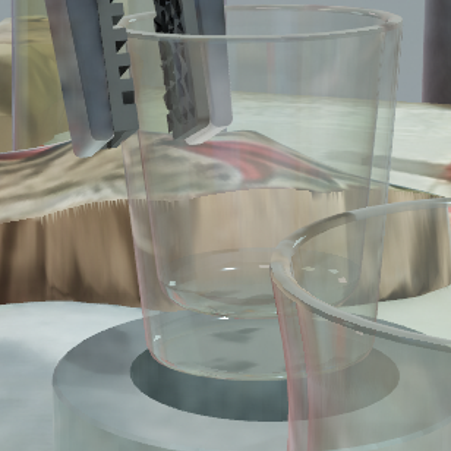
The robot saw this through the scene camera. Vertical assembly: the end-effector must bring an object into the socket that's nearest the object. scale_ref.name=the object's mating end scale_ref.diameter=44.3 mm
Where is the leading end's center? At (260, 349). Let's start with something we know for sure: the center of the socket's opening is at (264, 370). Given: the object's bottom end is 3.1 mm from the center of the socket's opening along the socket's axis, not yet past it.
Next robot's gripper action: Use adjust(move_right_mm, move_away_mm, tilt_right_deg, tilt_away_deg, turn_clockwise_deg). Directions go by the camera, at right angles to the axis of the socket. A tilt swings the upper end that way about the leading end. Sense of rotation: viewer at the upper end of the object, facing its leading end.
adjust(0.7, -1.7, 1, -3, 0)
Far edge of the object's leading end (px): (260, 318)
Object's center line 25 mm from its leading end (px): (257, 203)
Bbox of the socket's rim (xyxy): [130, 326, 399, 421]
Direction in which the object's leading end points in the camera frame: [0.02, 0.99, 0.15]
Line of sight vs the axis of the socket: 70°
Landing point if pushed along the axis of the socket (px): (260, 367)
